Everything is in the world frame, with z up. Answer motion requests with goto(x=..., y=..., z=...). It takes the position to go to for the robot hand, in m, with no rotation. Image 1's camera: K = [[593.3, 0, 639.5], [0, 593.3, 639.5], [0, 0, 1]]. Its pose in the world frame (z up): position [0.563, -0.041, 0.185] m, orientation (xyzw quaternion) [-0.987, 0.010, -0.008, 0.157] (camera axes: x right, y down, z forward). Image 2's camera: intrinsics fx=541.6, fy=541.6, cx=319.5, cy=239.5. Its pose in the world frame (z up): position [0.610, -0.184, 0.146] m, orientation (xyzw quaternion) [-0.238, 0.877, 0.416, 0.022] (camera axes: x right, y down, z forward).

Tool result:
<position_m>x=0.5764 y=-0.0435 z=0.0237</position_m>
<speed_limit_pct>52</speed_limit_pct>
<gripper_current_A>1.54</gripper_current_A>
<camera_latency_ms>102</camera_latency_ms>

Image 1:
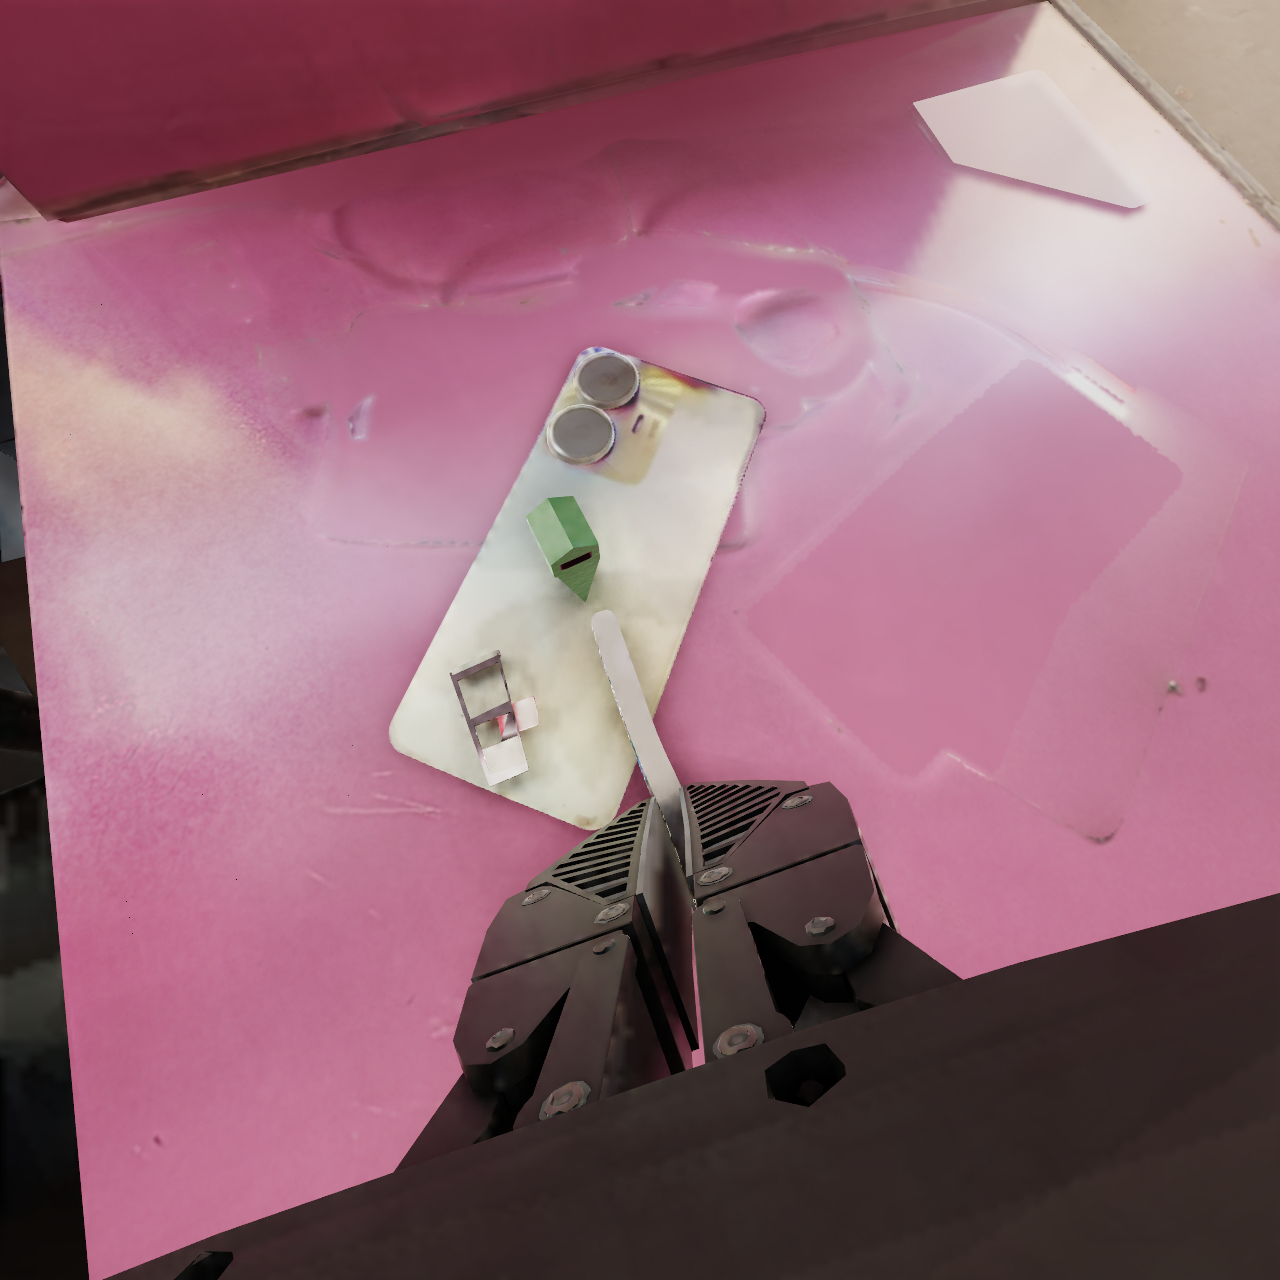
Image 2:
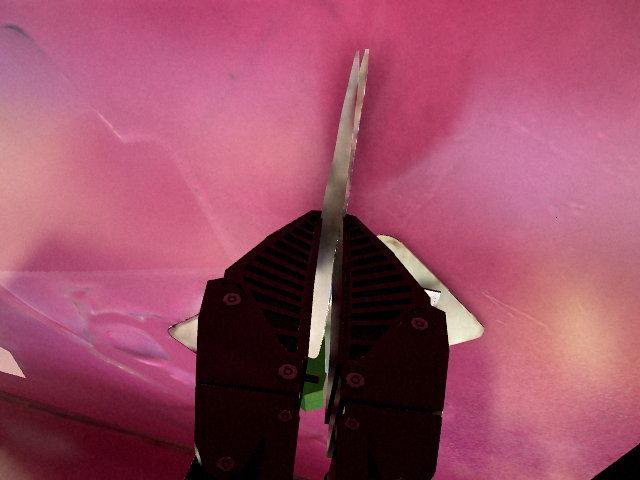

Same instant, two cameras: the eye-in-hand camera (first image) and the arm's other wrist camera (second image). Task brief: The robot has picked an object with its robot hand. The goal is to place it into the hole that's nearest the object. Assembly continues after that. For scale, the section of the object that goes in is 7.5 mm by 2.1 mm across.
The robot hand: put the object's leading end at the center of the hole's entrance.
goto(x=0.5698, y=-0.0290, z=0.0261)
